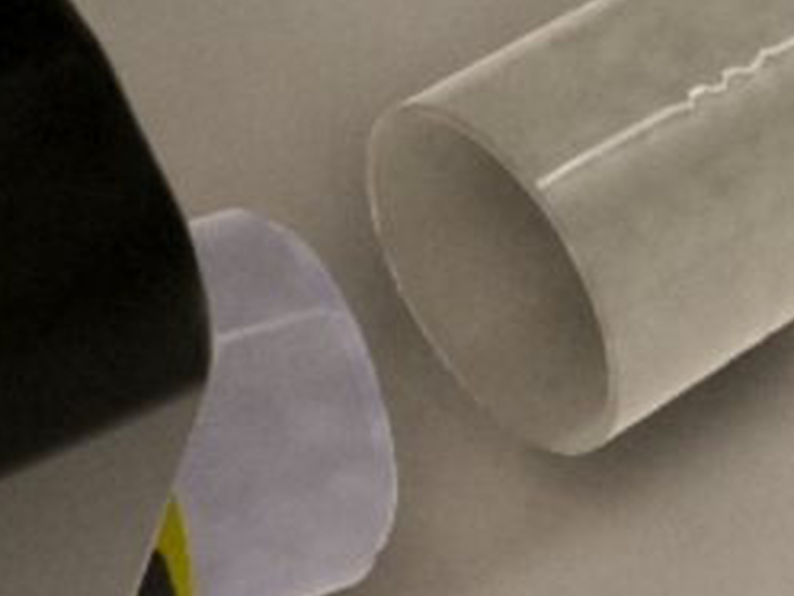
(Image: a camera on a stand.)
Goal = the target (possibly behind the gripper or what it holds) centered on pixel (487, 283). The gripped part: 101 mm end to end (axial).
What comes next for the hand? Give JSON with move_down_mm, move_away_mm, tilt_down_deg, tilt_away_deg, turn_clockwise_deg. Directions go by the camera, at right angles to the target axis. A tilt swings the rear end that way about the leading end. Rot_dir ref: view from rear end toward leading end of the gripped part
{"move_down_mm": -0.2, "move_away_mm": 5.7, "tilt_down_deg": 12, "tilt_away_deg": -1, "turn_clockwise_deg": 0}

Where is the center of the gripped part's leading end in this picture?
(316, 389)

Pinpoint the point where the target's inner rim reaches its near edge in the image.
(562, 238)

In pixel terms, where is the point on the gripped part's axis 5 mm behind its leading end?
(250, 410)

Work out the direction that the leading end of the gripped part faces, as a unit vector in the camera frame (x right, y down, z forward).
[0.83, -0.30, 0.47]

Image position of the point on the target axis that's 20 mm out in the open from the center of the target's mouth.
(267, 414)

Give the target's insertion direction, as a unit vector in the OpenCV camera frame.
[0.73, -0.48, 0.49]

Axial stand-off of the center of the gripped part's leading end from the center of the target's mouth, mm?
18 mm

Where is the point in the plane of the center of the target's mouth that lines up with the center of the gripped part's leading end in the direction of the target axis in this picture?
(519, 268)

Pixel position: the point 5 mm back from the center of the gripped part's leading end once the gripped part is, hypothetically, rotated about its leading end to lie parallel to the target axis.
(257, 424)
